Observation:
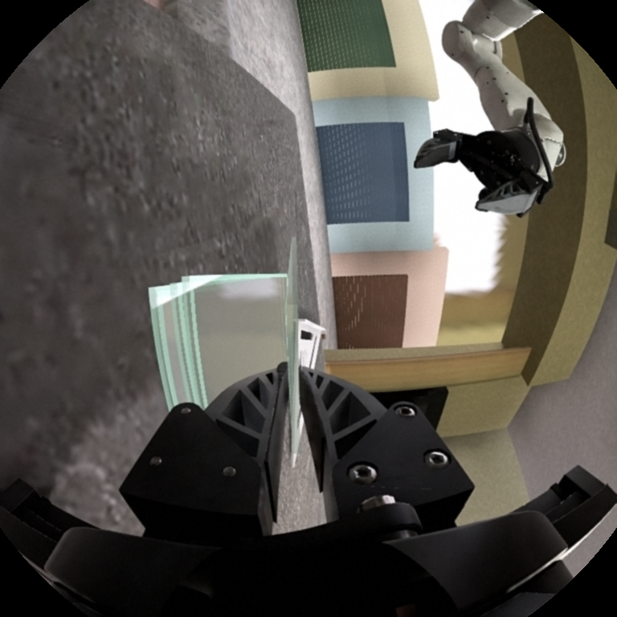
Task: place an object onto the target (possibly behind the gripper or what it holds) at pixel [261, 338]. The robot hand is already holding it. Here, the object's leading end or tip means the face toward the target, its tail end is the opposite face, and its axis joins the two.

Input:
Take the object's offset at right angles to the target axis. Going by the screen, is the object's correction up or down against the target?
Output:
The correction is down on the screen.
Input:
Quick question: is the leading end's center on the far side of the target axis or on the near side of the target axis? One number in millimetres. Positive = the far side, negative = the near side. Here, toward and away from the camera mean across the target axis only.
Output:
0.0
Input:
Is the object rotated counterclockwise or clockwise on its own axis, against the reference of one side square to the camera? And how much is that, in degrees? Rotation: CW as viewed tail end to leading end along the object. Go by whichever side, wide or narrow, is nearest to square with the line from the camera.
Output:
26.3° counterclockwise
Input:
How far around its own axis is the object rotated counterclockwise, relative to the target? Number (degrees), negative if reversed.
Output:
17.2
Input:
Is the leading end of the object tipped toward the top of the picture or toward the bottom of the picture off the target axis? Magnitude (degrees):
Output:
0.1° down
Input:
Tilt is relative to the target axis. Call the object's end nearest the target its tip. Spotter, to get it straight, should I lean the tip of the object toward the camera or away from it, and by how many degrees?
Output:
Away from the camera, 13.4°
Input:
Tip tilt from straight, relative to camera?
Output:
13.4° toward the camera.
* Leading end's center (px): (291, 318)
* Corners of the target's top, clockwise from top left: (185, 273), (287, 273), (293, 363), (217, 463)
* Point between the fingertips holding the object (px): (294, 384)
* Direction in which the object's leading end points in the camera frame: [-1.00, 0.01, -0.05]
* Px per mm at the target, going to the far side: 0.5
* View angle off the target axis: 68.9°
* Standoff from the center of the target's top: 21.3 mm
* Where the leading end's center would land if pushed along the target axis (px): (261, 319)
